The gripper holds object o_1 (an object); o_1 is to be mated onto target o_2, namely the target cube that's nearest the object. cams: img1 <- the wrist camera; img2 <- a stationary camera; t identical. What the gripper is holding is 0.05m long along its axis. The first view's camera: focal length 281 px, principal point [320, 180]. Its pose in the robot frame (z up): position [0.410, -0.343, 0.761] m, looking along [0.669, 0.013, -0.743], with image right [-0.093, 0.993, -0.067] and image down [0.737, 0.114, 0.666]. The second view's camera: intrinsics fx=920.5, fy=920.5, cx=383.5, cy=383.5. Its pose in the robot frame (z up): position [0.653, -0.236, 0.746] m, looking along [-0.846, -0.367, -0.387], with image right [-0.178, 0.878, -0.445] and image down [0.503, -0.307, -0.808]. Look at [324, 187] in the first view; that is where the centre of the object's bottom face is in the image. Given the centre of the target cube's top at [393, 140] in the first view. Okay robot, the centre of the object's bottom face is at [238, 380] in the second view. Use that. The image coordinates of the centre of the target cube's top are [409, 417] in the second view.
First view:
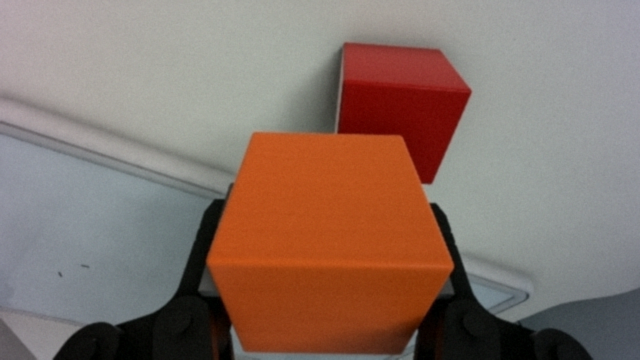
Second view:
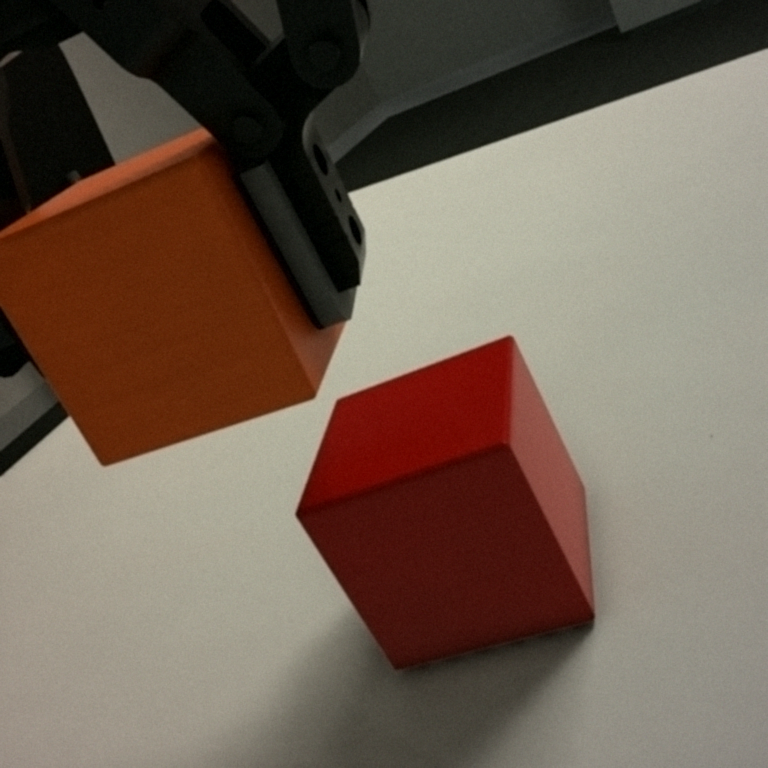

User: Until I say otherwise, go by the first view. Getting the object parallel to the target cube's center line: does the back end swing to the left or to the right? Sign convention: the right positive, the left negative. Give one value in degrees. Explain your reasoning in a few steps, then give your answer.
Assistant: Leading end at [324, 187]
50 mm back along its center line: [326, 319]
If it were straight, that would be at [314, 321]
The difference has a component of 12.0 px to the right
At about 3.86 px/mm, that's 12.0 / 3.86 = 3.1 mm
Its back end leans asin(3.1 / 50) = 4° that way, so its leading end points to the left
Final answer: -4
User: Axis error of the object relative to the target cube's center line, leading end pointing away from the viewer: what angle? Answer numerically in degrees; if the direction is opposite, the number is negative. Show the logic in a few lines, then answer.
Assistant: Leading end at [324, 187]
50 mm back along its center line: [326, 319]
If it were straight, that would be at [314, 321]
The difference has a component of 1.3 px toward the viewer
At about 1.73 px/mm, that's 1.3 / 1.73 = 0.8 mm
Its back end leans asin(0.8 / 50) = 1° that way, so its leading end points away from the viewer
Final answer: 1
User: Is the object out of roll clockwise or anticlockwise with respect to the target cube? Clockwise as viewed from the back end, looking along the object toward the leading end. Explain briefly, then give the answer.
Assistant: Across its leading end, its midline runs from [260, 186] to [388, 189]
Matched to the target cube, that would run from [260, 184] to [388, 190]
So it's rolled about 2° anticlockwise
Final answer: anticlockwise
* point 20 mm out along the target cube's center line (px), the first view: [400, 169]
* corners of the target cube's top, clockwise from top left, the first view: [343, 80], [474, 91], [432, 185], [332, 177]
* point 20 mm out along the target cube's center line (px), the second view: [369, 345]
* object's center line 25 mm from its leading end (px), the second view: [185, 280]
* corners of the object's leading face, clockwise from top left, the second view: [179, 364], [357, 301], [317, 400], [101, 470]
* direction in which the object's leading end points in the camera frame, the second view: [0.39, 0.84, 0.38]
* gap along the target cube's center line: 26.5 mm
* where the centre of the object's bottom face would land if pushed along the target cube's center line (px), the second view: [296, 472]
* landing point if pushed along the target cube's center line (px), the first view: [328, 148]
